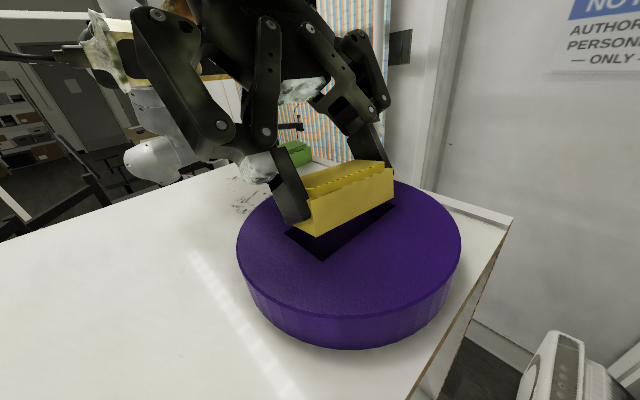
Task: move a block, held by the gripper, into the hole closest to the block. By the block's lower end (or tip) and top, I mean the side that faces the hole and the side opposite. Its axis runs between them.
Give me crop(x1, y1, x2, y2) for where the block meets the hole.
crop(260, 120, 440, 300)
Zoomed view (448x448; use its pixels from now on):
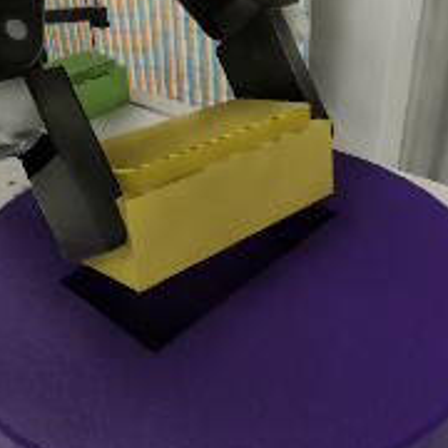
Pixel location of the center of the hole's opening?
[204, 245]
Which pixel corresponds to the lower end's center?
[201, 220]
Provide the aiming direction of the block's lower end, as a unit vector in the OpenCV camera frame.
[0.14, 0.93, 0.34]
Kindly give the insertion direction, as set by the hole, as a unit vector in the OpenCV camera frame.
[0.10, 0.85, 0.52]
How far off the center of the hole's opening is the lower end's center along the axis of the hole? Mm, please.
7.4 mm
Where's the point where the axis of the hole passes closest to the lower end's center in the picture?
[202, 221]
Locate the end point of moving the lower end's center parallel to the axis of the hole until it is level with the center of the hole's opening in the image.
[203, 244]
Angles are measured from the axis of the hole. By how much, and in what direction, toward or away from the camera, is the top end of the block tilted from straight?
11.1° away from the camera
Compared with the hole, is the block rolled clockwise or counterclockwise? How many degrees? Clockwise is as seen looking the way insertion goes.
2.6° clockwise
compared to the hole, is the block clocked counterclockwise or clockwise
clockwise
